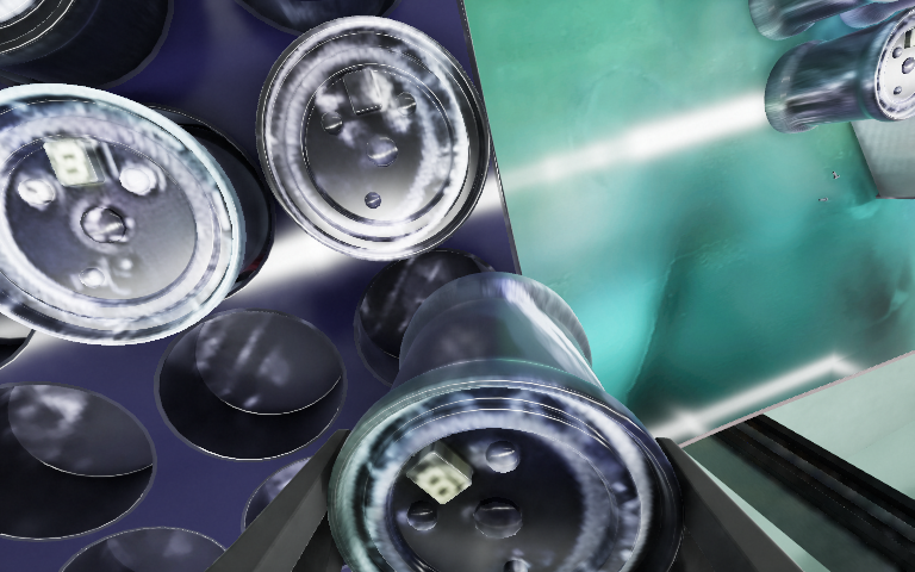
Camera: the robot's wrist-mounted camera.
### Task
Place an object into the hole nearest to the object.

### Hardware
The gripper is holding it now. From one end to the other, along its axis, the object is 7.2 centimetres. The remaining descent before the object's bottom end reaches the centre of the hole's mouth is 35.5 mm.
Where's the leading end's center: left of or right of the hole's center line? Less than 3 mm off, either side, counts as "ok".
right

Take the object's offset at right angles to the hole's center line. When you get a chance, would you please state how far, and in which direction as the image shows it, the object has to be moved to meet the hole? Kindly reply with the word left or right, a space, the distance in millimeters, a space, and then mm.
left 15.5 mm

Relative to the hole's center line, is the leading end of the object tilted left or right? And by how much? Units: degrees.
right, 19 degrees

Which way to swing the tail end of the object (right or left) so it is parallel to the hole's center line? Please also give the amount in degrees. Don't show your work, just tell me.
right, 19 degrees

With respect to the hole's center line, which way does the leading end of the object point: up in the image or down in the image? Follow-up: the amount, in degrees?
up, 2 degrees

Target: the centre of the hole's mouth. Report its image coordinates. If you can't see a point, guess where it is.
(437, 325)

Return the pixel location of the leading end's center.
(493, 356)

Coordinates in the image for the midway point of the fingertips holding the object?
(496, 445)

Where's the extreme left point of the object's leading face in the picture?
(405, 352)

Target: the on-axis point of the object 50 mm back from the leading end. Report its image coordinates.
(495, 450)

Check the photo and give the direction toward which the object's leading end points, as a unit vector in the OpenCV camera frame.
[0.08, -0.30, 0.95]

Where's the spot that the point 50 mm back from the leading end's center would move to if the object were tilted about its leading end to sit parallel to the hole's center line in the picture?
(557, 441)

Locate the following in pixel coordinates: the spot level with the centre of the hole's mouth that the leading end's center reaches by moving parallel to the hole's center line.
(468, 324)

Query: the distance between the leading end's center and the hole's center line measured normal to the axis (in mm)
15.5 mm
